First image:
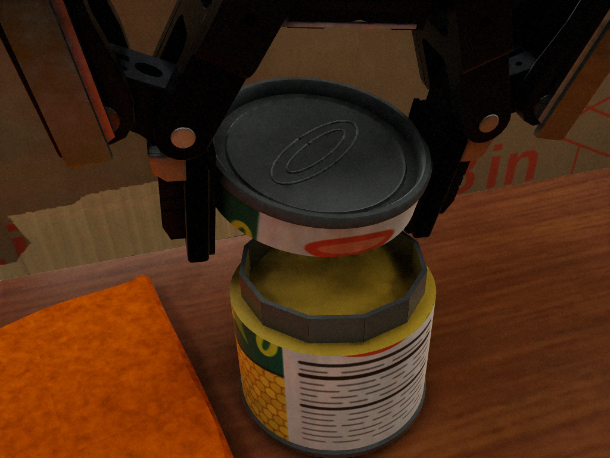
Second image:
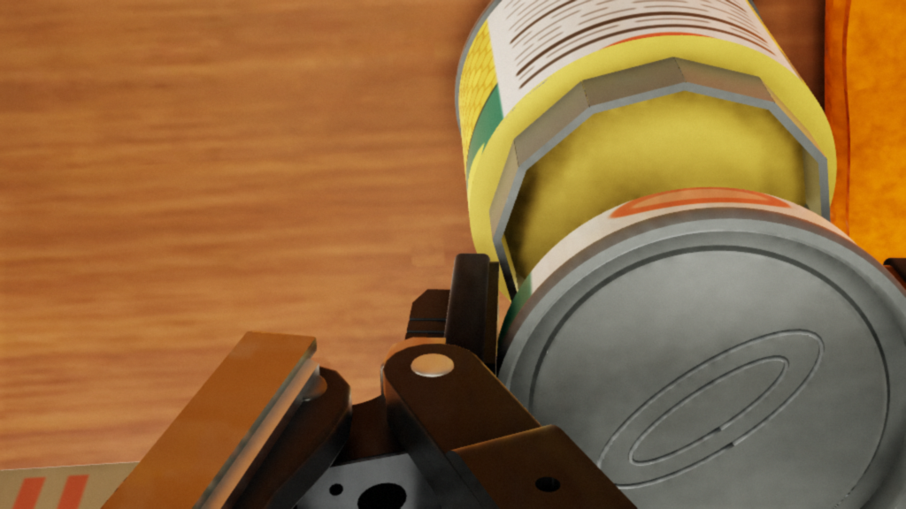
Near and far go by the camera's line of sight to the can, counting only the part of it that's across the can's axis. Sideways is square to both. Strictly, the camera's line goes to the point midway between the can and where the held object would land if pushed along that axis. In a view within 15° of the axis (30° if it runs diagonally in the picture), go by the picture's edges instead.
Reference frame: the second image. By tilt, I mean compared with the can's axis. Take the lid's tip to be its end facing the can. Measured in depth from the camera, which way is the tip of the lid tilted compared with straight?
Away from the camera
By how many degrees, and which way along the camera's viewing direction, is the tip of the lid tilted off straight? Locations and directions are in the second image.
17° away from the camera
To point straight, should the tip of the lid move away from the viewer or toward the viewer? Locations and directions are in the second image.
toward
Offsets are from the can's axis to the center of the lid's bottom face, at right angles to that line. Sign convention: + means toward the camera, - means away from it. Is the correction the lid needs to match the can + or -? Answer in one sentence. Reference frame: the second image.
The correction is +.
